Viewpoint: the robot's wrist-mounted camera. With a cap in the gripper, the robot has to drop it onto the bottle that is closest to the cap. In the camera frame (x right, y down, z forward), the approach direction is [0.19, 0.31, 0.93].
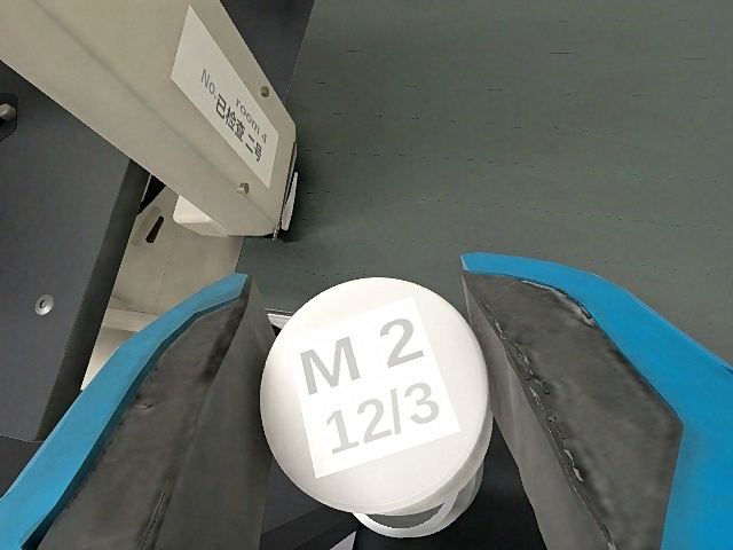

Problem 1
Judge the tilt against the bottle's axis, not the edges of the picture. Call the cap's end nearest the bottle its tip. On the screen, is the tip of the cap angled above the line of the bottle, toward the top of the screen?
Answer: No

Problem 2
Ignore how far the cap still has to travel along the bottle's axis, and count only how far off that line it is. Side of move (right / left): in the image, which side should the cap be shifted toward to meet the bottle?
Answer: Left

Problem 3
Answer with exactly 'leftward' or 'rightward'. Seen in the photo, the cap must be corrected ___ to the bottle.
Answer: leftward

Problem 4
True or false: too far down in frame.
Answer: False

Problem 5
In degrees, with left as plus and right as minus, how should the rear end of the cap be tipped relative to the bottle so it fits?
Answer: -2.1°

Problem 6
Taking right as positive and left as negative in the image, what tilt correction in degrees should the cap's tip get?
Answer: -2.1°
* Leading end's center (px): (394, 408)
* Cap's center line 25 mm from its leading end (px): (369, 384)

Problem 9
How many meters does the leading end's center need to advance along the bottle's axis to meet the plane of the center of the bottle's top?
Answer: Unclear when looking along the axis: roughly 0.026 to 0.041 m. A side view would help.
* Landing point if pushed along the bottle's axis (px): (411, 414)
